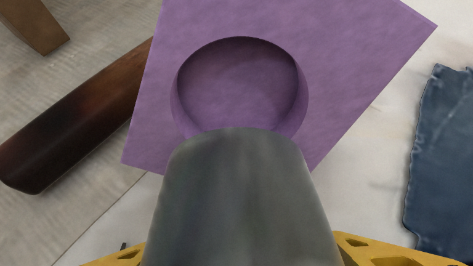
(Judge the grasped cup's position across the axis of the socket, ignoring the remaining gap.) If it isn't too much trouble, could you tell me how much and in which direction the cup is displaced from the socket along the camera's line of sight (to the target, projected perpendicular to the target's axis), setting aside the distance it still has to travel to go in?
14.9 mm away from the camera
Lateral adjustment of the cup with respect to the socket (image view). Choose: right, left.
Right
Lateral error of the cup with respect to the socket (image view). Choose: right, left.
Left
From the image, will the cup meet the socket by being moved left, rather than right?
No
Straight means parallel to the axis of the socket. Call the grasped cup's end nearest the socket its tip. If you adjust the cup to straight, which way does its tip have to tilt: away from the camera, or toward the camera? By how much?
Away from the camera, 17 degrees
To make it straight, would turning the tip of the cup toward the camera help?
No
